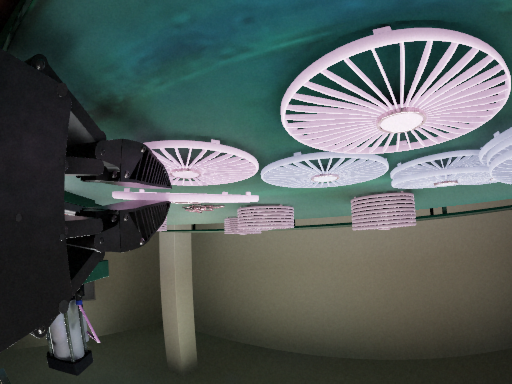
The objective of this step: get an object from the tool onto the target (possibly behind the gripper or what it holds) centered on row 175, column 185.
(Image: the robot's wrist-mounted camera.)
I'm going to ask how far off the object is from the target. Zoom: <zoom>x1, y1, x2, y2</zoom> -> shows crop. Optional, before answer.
<zoom>110, 110, 290, 290</zoom>
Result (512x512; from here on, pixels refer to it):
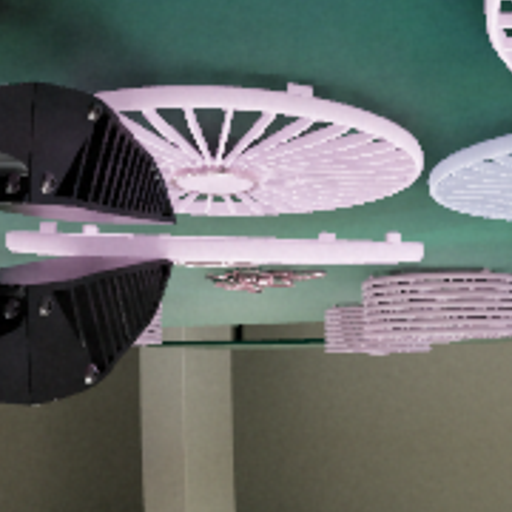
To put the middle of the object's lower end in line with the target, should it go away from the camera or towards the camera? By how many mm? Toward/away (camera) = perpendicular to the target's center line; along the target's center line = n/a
Can't tell exactly from this view: probably between 6.0 mm towards and 12.0 mm away. A closer look or another angle would help.
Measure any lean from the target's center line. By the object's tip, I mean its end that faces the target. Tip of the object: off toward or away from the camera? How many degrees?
Toward, 10°
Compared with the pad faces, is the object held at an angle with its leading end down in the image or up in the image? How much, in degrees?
Up, 89°
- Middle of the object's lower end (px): (215, 228)
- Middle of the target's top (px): (214, 186)
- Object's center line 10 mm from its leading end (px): (214, 258)
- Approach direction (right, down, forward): [-0.02, -0.99, 0.17]
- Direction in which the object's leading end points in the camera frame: [0.03, -1.00, 0.01]
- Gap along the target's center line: 14.3 mm
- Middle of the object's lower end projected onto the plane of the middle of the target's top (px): (216, 187)
